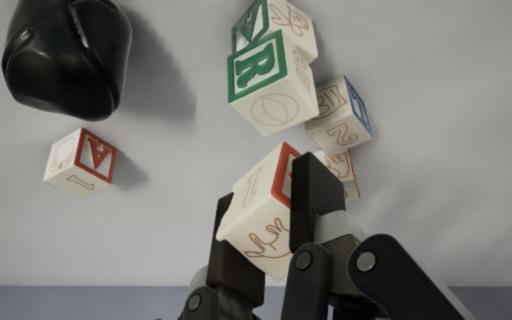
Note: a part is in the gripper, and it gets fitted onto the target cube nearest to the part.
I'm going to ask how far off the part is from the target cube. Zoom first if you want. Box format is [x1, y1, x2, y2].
[130, 0, 420, 290]
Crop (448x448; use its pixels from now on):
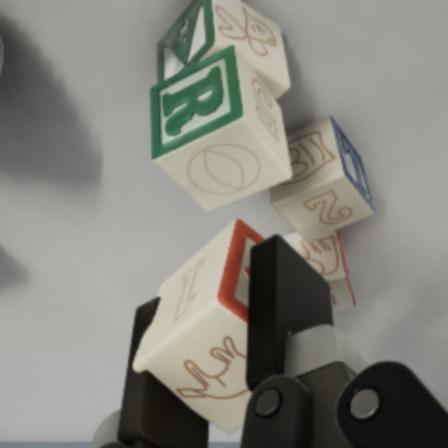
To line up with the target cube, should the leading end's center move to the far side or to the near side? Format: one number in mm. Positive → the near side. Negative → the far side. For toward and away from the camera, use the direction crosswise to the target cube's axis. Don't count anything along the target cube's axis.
-1
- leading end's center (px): (242, 285)
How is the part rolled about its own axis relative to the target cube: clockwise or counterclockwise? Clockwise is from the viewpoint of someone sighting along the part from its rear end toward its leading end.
counterclockwise
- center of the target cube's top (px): (223, 170)
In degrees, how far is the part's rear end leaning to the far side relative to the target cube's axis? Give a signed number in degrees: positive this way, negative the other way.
-18.7
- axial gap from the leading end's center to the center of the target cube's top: 40 mm
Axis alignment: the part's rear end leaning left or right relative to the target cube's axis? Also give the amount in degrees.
11.3° left
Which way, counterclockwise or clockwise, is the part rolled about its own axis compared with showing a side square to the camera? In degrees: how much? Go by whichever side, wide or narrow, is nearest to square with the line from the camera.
32.7° clockwise
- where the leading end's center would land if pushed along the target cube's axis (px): (229, 167)
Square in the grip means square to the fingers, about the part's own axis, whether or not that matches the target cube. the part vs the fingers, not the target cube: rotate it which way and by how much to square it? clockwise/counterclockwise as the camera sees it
clockwise, 11.1°
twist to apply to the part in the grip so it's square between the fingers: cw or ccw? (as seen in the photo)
cw
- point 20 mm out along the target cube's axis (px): (229, 226)
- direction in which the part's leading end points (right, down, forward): [0.18, -0.60, 0.78]
